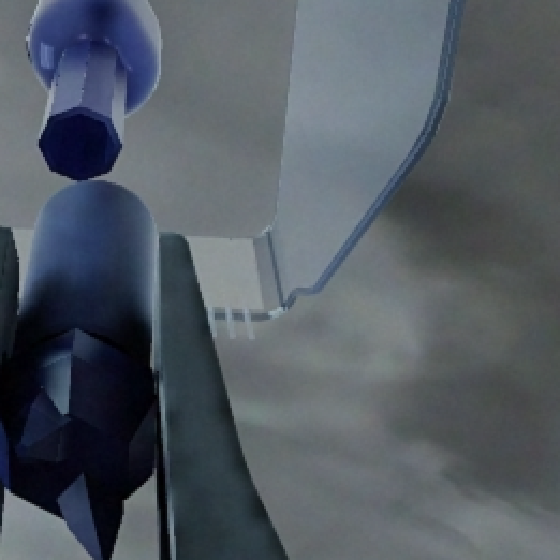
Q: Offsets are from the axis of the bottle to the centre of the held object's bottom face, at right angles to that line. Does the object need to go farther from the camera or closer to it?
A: Closer to the camera, by 4.6 mm.

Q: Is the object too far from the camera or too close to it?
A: Too far from the camera, by 4.6 mm.

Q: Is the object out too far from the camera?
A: Yes

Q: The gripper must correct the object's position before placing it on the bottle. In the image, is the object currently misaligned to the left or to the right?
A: To the right

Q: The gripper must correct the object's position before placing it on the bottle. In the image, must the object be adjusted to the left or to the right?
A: To the left
